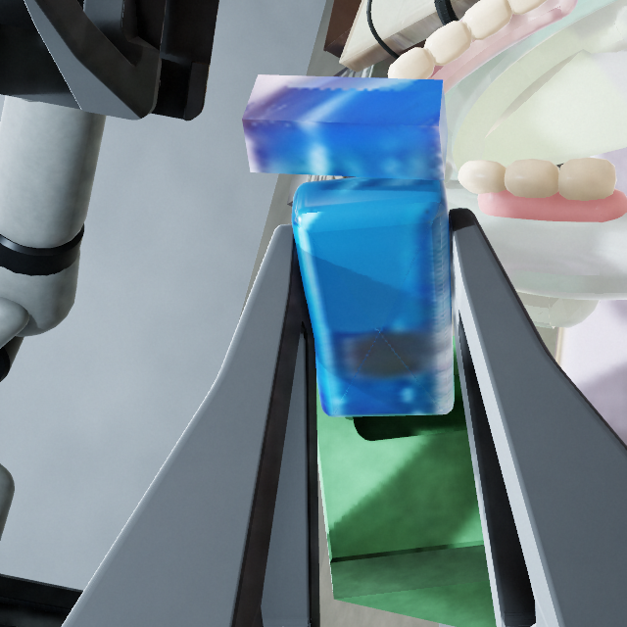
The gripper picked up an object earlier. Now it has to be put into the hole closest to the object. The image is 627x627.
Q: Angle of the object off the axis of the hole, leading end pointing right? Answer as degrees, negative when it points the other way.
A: 1.4
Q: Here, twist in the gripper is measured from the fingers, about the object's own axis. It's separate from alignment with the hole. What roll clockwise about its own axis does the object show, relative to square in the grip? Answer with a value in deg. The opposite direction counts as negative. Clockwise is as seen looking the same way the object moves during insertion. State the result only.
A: 1.4
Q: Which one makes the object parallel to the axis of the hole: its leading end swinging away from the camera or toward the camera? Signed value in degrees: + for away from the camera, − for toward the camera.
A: 0.3
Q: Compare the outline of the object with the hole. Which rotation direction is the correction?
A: Counterclockwise
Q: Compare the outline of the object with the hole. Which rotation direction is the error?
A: Clockwise
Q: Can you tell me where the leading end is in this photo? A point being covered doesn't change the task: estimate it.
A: (386, 399)
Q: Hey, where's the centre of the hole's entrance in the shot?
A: (421, 406)
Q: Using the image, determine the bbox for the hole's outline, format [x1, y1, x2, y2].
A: [350, 373, 495, 440]
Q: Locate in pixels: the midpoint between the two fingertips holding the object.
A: (374, 235)
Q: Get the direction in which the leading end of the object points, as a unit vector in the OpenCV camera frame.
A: [0.08, 0.64, 0.76]
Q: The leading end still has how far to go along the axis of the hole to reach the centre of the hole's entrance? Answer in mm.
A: 2.0 mm
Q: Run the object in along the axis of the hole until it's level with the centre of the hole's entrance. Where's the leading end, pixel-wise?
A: (386, 404)
